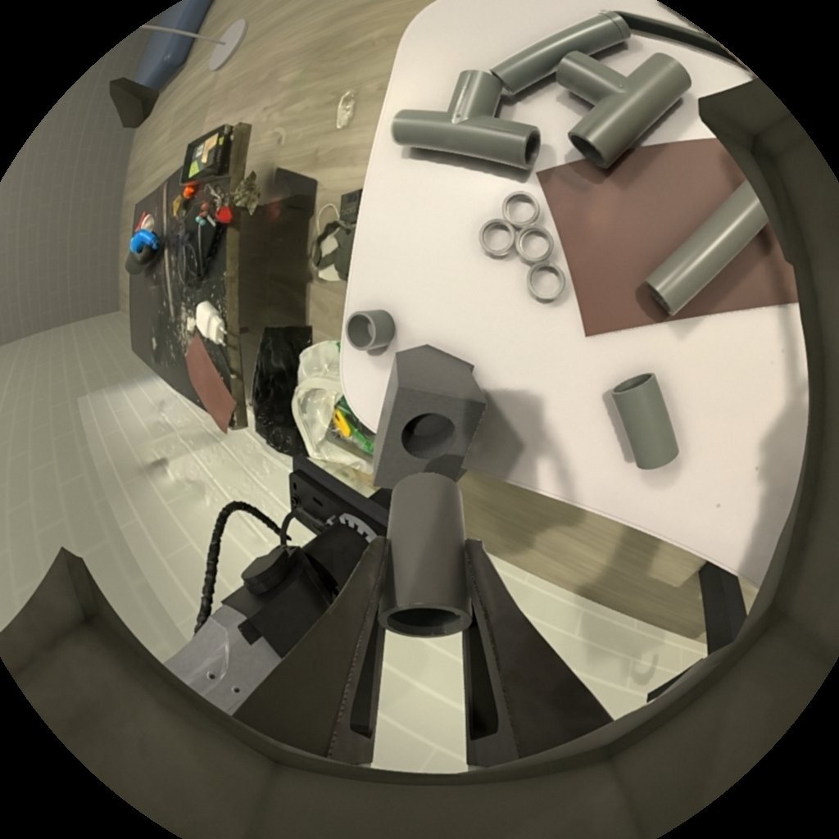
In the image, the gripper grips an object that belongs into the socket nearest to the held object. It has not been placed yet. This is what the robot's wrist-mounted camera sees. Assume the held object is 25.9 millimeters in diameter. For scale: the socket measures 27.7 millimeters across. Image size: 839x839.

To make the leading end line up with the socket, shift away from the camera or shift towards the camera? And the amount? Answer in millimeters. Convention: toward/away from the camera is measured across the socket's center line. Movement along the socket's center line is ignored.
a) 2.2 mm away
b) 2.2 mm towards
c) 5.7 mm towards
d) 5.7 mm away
d
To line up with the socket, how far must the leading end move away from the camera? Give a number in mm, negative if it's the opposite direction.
5.7
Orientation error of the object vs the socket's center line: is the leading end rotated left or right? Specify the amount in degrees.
right, 7°
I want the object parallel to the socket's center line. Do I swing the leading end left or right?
left
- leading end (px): [426, 497]
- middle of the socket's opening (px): [429, 437]
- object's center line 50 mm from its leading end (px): [425, 622]
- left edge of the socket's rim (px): [401, 442]
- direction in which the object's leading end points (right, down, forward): [0.02, -0.54, 0.84]
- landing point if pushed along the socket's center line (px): [416, 429]
